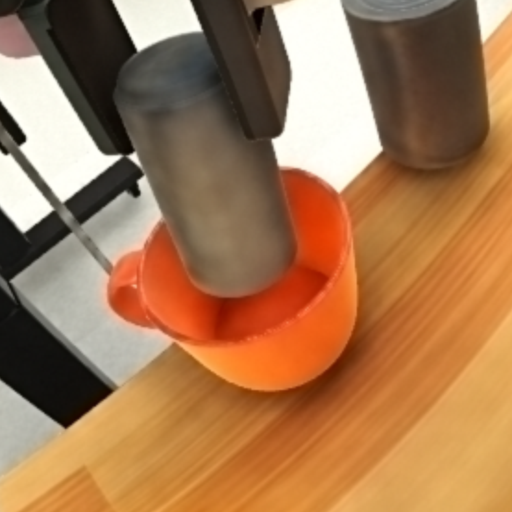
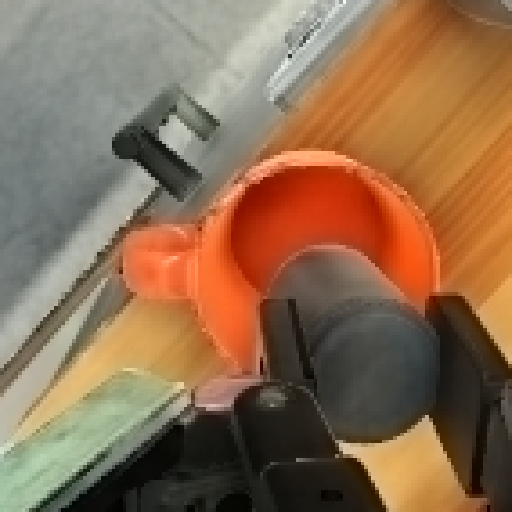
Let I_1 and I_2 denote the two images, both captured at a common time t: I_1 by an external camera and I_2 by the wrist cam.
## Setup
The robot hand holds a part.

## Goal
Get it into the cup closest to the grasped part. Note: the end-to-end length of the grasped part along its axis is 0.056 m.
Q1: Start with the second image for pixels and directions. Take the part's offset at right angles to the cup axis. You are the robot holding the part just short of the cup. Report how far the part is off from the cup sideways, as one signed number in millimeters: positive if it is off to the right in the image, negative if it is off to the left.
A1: +2 mm
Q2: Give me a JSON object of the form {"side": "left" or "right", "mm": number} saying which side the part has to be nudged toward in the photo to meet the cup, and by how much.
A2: {"side": "left", "mm": 2}
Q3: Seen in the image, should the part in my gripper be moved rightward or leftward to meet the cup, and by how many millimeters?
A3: Leftward, 2 mm
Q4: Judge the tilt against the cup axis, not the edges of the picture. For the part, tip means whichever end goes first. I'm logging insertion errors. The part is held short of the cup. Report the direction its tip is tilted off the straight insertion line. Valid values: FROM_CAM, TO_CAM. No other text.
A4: FROM_CAM
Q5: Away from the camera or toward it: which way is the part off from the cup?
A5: away
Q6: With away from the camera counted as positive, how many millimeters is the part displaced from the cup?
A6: 5 mm
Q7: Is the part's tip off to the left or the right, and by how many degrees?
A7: The left, 6°
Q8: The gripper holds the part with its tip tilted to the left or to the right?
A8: The tip is tilted to the left.
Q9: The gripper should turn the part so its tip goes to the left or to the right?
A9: So the tip goes to the right.
